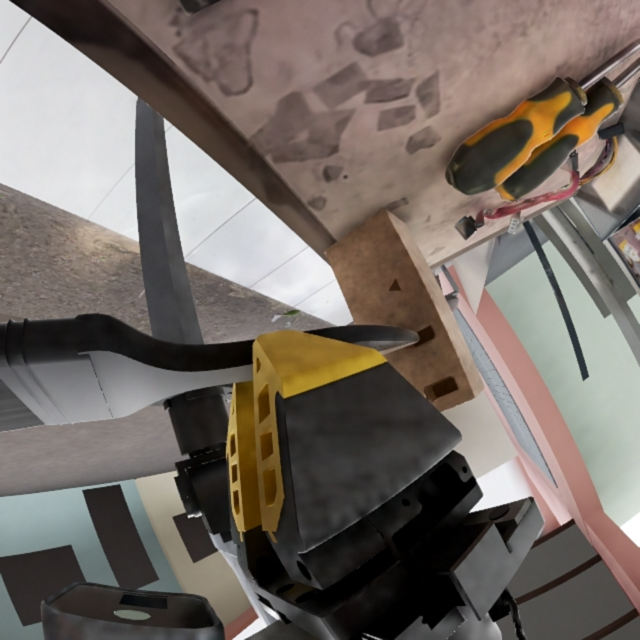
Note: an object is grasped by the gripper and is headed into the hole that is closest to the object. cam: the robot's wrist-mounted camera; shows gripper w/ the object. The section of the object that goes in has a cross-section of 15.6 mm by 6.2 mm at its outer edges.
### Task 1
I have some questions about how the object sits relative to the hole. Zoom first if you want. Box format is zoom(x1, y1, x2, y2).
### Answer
zoom(350, 300, 470, 420)
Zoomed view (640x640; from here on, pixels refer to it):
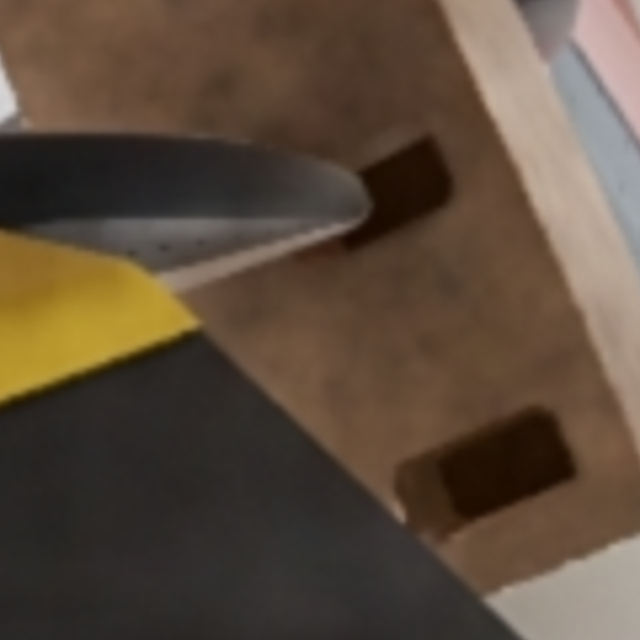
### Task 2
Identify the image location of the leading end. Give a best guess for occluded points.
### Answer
(356, 196)
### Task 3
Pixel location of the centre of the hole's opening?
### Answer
(363, 195)
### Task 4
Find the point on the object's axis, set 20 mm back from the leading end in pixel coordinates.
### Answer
(220, 218)
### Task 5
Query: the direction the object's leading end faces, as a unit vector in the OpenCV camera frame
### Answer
[0.83, -0.07, 0.55]
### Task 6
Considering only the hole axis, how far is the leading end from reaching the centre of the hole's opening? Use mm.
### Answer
2 mm
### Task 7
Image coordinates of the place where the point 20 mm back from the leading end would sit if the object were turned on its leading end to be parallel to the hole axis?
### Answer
(283, 200)
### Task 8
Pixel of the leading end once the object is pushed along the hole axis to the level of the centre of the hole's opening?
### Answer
(364, 196)
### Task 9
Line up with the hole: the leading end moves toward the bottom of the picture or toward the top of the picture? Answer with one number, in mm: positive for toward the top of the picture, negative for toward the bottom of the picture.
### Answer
0
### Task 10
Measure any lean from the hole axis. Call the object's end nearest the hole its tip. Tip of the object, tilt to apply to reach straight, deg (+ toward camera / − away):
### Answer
-20°
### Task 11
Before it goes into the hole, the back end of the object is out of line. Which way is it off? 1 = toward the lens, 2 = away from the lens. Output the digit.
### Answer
2
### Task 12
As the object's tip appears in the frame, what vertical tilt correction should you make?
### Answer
Tip tilted down
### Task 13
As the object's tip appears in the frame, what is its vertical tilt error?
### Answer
Tip tilted up
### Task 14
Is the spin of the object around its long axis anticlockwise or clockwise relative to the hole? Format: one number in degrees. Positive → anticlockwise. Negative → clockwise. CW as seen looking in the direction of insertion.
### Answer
6
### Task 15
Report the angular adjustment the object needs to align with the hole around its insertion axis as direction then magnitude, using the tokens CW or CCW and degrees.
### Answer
CW 6
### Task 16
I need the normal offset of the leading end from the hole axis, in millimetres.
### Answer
0
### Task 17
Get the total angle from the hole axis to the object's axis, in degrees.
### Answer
21
